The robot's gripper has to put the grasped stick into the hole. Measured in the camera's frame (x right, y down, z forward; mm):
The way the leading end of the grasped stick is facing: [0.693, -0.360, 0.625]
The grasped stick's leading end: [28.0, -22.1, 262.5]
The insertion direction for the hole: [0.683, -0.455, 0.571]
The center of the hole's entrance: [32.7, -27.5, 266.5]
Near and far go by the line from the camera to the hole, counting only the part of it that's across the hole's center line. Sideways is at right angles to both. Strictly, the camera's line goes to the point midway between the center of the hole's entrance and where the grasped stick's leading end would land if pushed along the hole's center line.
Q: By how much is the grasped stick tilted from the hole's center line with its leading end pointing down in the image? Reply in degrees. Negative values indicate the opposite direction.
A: 4.9
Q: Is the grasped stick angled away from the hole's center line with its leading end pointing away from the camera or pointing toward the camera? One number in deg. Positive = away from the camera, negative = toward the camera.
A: 3.9
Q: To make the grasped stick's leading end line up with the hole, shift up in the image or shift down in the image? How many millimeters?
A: up, 1.9 mm
